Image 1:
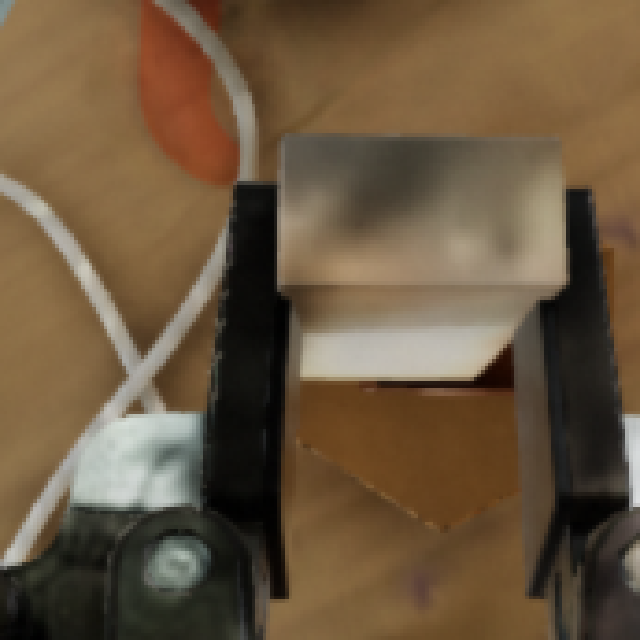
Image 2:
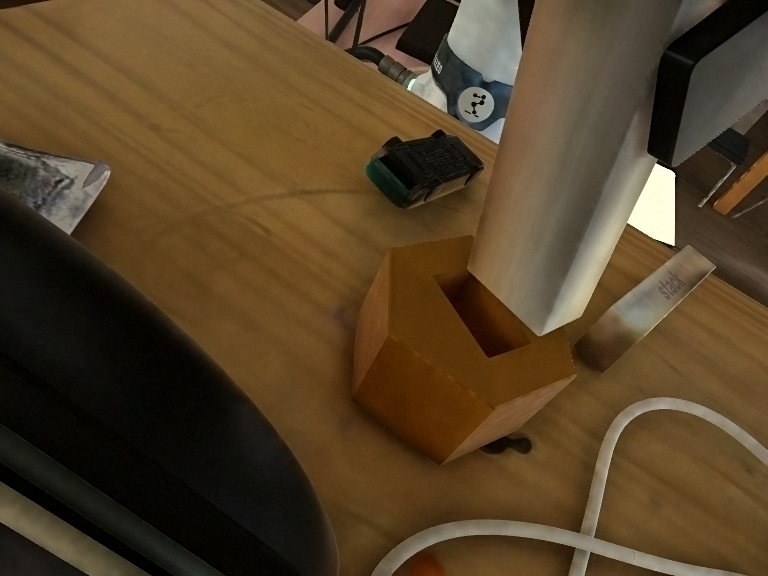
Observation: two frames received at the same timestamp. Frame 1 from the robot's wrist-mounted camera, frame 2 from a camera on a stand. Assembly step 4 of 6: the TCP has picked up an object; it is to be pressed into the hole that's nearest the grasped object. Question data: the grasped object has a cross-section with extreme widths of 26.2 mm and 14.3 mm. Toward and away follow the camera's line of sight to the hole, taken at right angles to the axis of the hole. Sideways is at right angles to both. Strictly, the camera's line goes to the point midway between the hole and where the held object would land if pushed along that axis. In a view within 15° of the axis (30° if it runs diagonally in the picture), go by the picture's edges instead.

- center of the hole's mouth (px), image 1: [446, 343]
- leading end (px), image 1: [386, 332]
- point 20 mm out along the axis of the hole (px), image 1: [431, 345]
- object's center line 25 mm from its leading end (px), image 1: [395, 303]
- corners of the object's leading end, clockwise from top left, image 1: [298, 283], [474, 284], [475, 380], [297, 379]
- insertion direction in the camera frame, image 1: [0.22, 0.19, 0.96]
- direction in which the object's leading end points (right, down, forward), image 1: [0.02, 0.34, 0.94]
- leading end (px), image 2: [521, 292]
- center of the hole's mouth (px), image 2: [481, 308]
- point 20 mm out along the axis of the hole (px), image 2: [517, 259]
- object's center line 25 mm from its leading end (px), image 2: [552, 206]
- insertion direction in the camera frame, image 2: [-0.32, 0.63, 0.71]
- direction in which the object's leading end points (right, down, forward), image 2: [-0.09, 0.73, 0.67]
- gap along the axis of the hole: 16 mm
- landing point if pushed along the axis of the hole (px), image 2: [490, 331]
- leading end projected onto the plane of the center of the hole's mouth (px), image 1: [402, 331]

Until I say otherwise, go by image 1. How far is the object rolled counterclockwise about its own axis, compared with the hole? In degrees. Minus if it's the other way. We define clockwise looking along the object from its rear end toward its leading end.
2

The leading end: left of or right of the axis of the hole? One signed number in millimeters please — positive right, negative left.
-7

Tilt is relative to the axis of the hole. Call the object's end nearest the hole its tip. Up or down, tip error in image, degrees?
Down 9°

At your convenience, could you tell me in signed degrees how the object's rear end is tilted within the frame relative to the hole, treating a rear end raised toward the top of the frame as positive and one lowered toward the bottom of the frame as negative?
+9°

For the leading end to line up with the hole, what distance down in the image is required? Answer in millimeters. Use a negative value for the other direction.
2

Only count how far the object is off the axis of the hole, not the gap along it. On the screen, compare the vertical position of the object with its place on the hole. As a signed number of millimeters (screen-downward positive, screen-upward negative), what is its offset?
-2 mm

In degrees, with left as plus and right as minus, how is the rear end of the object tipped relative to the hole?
-12°

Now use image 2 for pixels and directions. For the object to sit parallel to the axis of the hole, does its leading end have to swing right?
no
